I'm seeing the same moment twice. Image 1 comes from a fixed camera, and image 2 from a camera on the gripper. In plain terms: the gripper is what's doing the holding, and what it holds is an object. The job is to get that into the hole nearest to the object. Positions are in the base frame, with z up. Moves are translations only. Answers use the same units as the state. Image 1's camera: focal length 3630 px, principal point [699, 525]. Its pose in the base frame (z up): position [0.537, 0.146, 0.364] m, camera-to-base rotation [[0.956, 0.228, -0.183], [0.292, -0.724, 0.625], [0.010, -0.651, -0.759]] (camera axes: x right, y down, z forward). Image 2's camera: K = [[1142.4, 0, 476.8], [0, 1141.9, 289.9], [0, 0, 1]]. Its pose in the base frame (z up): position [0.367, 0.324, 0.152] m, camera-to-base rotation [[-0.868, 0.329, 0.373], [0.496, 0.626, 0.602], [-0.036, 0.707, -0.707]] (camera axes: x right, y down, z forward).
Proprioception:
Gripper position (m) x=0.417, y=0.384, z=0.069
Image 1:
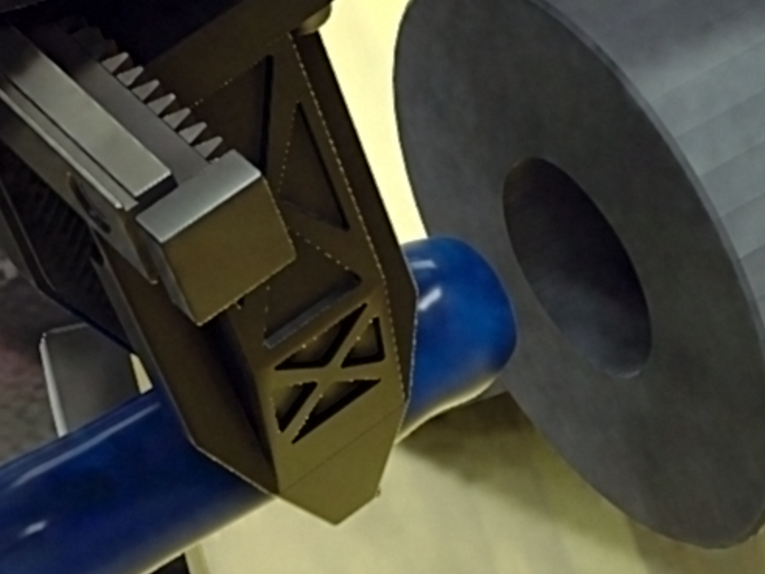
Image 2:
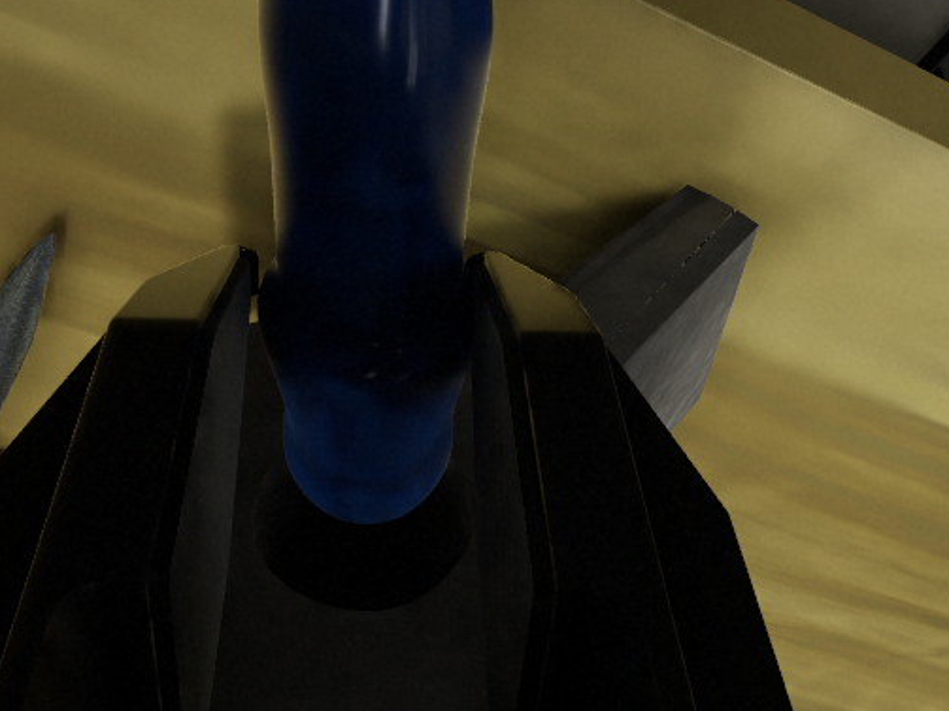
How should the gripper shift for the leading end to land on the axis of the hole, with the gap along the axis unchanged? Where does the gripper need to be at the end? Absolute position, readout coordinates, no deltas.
x=0.417, y=0.384, z=0.066
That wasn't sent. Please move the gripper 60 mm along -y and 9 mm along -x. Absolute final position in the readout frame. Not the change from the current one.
x=0.408, y=0.324, z=0.069
